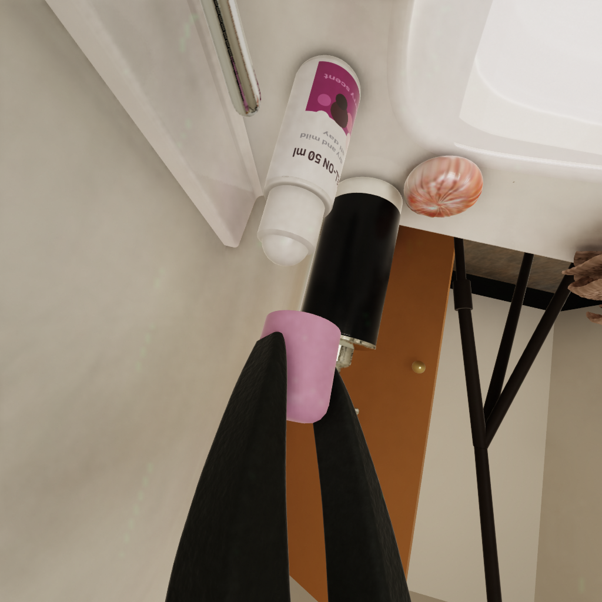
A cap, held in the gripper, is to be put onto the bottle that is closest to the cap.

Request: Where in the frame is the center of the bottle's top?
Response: (280, 264)

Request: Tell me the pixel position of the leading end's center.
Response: (302, 327)

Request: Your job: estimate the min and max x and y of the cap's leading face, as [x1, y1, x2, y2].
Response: [265, 309, 341, 341]

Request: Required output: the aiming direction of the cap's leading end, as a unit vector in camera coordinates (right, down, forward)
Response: [0.21, -0.88, 0.43]

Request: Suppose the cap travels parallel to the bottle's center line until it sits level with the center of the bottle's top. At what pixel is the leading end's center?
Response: (316, 272)

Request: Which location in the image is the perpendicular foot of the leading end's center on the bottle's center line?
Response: (265, 317)

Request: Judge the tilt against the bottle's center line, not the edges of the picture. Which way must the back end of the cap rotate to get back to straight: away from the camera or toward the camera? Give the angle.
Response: Away from the camera, 15°

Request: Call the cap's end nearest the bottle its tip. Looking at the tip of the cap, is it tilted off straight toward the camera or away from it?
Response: Away

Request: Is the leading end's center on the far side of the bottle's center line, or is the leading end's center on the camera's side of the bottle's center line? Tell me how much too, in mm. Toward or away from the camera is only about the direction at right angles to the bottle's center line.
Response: Camera's side, 2 mm

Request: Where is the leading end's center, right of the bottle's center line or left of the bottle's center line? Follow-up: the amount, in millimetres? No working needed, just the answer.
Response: Right, 19 mm

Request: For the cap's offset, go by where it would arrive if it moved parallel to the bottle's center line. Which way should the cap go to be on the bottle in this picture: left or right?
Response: left
